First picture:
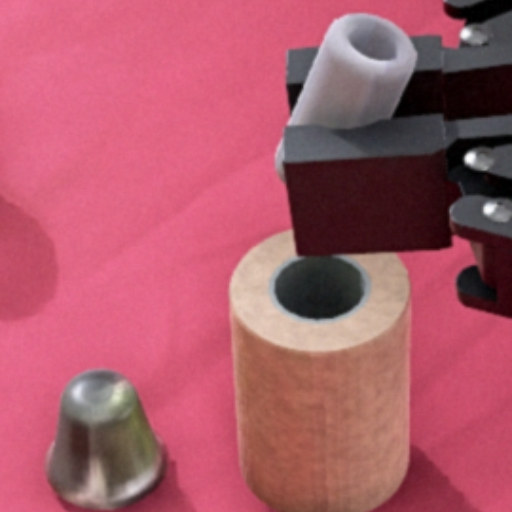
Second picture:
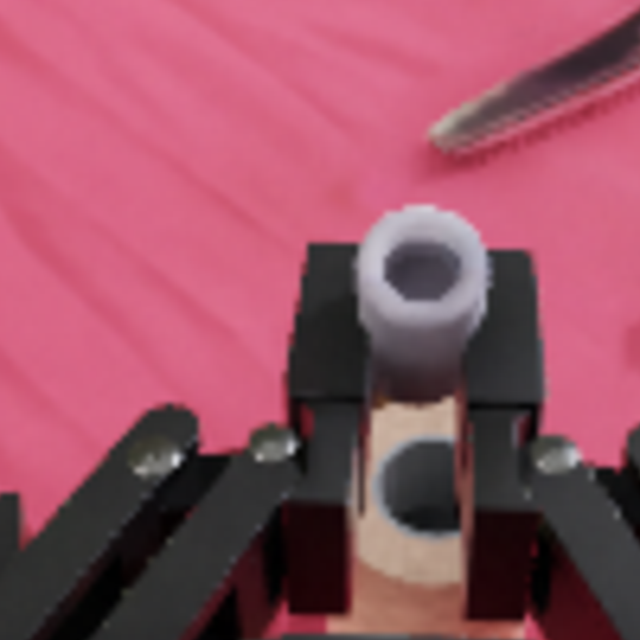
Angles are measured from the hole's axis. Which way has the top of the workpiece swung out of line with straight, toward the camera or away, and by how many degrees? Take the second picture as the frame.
Toward the camera, 19°

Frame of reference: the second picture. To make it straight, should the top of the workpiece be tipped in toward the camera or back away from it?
It should be tipped 19 degrees back away from the camera.

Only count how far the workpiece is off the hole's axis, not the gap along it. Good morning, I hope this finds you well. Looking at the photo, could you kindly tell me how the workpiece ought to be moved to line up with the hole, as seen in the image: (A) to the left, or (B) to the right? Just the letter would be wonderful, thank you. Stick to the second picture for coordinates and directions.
B
